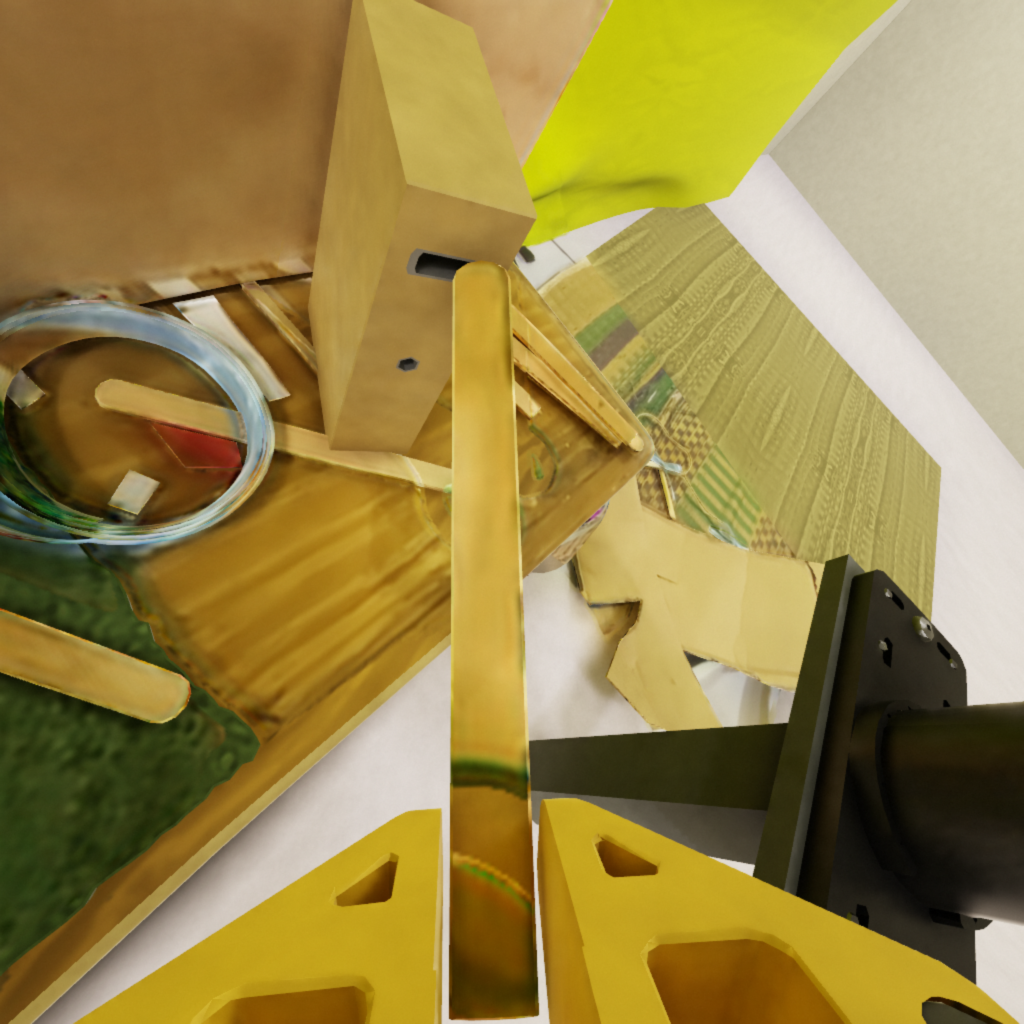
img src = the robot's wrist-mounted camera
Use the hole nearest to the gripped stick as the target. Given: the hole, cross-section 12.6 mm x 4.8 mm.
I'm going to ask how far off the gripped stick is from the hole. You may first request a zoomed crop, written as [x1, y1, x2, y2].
[330, 40, 670, 380]
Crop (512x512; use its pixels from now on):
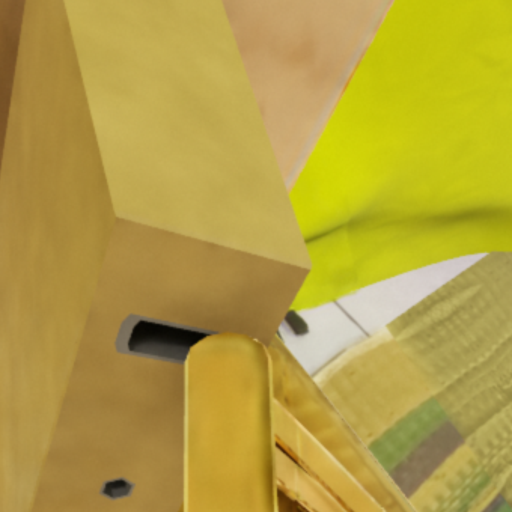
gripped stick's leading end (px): (228,335)
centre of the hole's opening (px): (178,344)
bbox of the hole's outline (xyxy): [125, 319, 230, 366]
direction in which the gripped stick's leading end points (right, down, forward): [-0.03, -0.95, 0.31]
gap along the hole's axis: 8.4 mm
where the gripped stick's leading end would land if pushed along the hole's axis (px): (212,280)
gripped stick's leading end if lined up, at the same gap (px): (192,396)
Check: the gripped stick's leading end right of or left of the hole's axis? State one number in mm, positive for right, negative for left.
6.0
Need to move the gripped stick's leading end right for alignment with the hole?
no
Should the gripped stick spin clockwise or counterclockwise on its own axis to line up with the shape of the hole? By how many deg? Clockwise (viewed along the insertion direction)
26° clockwise
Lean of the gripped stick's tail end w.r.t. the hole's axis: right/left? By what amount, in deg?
12° left
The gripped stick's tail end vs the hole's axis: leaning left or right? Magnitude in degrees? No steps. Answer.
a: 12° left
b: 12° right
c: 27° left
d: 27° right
a
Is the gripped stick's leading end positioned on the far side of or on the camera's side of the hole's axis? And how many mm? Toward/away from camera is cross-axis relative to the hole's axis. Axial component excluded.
7.7 mm to the camera's side
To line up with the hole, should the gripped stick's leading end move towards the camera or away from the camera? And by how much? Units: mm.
7.7 mm away
